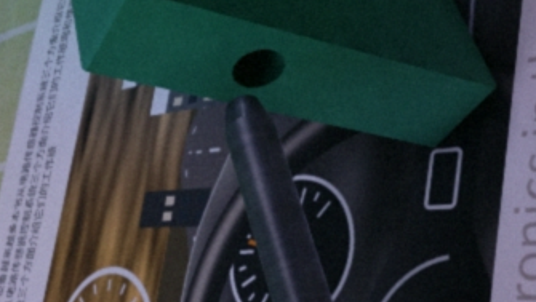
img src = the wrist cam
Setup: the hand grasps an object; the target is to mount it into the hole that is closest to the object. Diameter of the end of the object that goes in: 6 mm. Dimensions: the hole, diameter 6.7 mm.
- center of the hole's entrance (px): (258, 69)
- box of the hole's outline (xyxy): [232, 49, 285, 87]
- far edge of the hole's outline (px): (263, 86)
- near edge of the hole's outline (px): (253, 51)
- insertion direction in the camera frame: [-0.18, -0.80, 0.57]
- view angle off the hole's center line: 49 degrees
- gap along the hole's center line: 7.0 mm
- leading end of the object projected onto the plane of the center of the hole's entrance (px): (230, 63)
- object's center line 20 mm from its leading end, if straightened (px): (282, 246)
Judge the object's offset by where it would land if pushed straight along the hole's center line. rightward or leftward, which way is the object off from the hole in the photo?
leftward
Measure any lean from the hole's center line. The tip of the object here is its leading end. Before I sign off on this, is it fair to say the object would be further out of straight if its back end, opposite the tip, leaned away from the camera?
Yes
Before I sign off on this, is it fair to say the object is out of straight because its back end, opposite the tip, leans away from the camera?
Yes
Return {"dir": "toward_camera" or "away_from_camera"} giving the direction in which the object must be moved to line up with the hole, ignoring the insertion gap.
{"dir": "away_from_camera"}
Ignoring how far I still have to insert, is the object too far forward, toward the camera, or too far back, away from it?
It's too far forward.
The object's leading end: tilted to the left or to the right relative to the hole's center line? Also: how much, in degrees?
left, 1 degree
